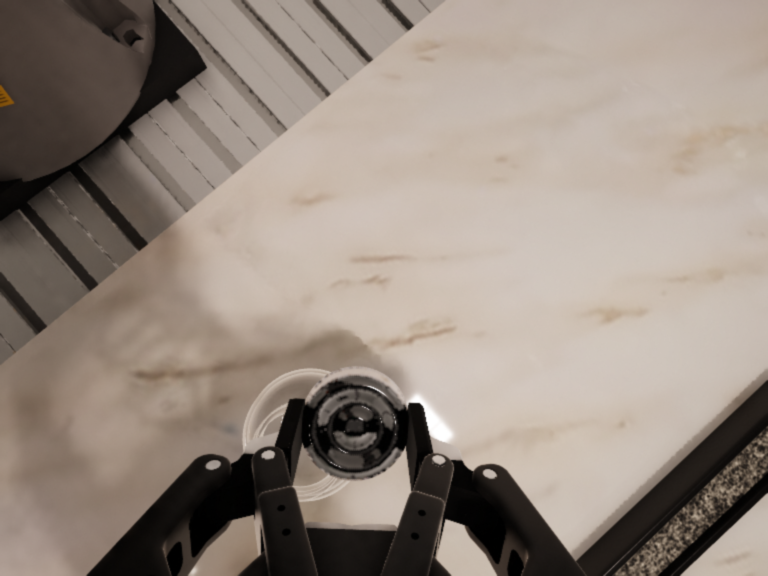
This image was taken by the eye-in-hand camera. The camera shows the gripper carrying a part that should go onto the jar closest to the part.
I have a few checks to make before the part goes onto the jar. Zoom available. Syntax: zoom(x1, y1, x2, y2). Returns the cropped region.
zoom(170, 230, 510, 570)
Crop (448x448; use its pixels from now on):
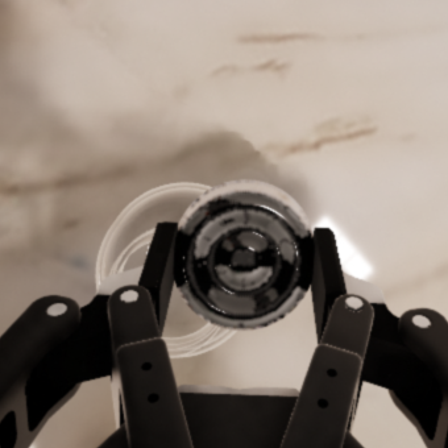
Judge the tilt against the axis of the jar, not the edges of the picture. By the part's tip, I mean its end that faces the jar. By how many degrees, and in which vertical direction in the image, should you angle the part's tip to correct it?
9° down
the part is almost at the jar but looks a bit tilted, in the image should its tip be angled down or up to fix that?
its tip should be angled down.
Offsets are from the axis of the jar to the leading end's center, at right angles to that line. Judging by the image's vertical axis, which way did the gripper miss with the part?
Up
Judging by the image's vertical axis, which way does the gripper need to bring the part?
Down
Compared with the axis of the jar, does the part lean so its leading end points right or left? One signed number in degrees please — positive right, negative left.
0
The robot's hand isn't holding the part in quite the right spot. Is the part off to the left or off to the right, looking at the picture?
It's off to the right.
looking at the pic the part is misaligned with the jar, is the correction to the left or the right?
to the left
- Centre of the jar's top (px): [167, 295]
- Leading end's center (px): [244, 248]
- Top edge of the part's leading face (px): [244, 179]
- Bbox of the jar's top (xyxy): [105, 232, 229, 359]
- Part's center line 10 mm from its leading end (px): [244, 258]
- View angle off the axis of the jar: 17°
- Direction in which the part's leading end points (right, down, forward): [-0.06, -0.05, 1.00]
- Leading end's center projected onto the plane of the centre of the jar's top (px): [244, 243]
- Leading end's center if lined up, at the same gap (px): [164, 302]
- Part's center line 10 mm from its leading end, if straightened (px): [244, 253]
